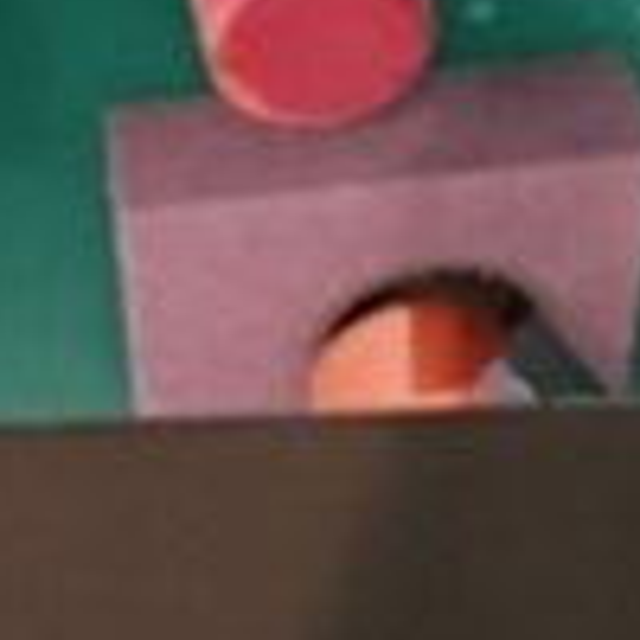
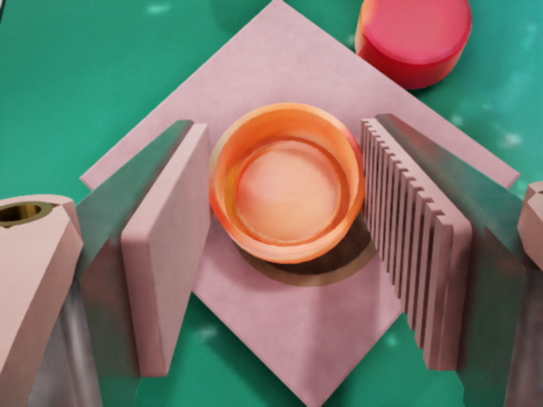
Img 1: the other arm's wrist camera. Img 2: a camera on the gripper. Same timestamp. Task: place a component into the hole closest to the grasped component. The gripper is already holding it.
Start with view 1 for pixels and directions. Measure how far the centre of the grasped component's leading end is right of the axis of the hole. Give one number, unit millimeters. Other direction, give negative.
-5
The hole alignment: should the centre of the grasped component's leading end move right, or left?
Right
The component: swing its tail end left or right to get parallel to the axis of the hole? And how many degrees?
Left, 4°
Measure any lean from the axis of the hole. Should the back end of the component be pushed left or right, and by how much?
Left, 4°
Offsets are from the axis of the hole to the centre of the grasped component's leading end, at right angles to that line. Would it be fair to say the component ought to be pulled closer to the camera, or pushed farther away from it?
pulled
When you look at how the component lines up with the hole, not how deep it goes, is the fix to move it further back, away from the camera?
No
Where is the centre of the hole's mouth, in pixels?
(432, 336)
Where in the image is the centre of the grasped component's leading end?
(410, 365)
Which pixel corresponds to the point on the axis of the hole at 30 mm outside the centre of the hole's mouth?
(488, 526)
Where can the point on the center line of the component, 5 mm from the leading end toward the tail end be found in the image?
(420, 394)
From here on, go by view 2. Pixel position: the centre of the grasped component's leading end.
(286, 195)
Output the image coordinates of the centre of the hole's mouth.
(307, 203)
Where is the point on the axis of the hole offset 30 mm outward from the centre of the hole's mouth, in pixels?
(307, 150)
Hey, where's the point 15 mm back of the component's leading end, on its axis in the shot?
(288, 172)
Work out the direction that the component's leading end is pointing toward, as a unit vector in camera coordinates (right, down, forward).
[0.00, 0.30, 0.95]
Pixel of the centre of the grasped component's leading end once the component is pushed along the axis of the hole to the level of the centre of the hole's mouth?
(287, 199)
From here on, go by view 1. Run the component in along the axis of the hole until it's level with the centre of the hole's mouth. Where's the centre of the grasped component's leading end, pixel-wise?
(405, 348)
